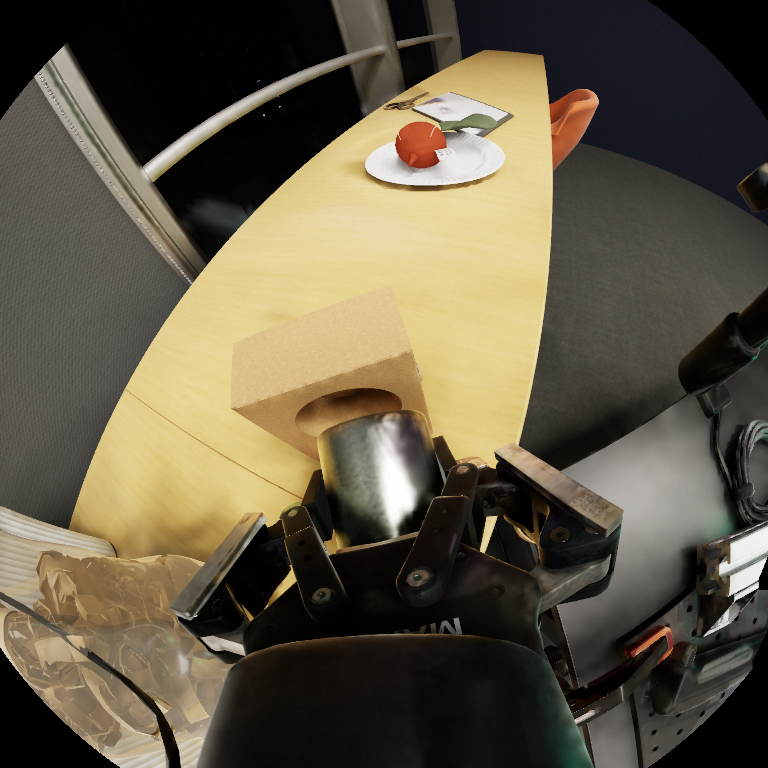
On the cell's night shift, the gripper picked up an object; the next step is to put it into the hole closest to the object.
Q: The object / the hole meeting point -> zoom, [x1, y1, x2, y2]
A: [150, 330, 470, 650]
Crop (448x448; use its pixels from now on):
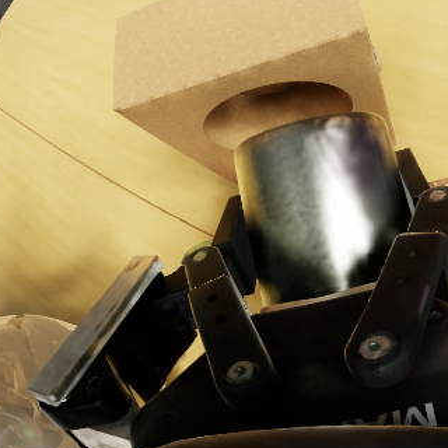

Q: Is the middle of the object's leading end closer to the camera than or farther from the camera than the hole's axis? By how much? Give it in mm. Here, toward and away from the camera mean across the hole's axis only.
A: Closer, 7 mm

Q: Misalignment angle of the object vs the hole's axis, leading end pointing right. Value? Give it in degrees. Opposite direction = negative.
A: -1

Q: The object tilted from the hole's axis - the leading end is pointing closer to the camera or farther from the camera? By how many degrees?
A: Closer, 11 degrees

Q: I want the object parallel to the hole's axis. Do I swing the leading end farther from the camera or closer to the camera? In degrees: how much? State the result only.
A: Farther, 11 degrees

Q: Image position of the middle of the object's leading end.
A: [308, 134]

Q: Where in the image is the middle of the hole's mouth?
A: [279, 121]

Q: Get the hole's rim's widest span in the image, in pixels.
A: 152 px

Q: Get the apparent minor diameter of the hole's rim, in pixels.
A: 65 px

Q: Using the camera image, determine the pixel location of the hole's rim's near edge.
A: [269, 84]

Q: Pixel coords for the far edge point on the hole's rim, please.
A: [286, 147]

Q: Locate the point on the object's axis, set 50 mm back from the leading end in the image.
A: [341, 267]

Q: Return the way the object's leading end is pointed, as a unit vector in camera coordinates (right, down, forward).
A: [-0.23, -0.92, 0.31]

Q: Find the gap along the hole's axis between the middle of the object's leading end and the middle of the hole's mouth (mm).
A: 11 mm

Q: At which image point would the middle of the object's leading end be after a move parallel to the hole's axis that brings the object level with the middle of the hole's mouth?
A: [302, 108]
